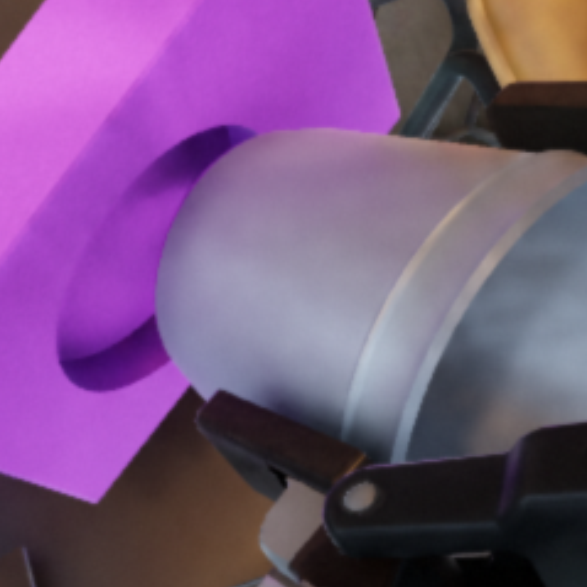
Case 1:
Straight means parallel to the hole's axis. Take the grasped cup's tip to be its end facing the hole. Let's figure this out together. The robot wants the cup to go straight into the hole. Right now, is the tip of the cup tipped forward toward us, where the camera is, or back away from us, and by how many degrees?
Back away from us, 18 degrees.

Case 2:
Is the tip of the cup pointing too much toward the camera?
No

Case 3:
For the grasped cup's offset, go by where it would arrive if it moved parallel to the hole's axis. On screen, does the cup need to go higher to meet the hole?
No

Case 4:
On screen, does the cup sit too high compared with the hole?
Yes

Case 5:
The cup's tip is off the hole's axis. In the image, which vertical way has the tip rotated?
Down

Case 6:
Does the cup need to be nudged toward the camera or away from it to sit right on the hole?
Toward it
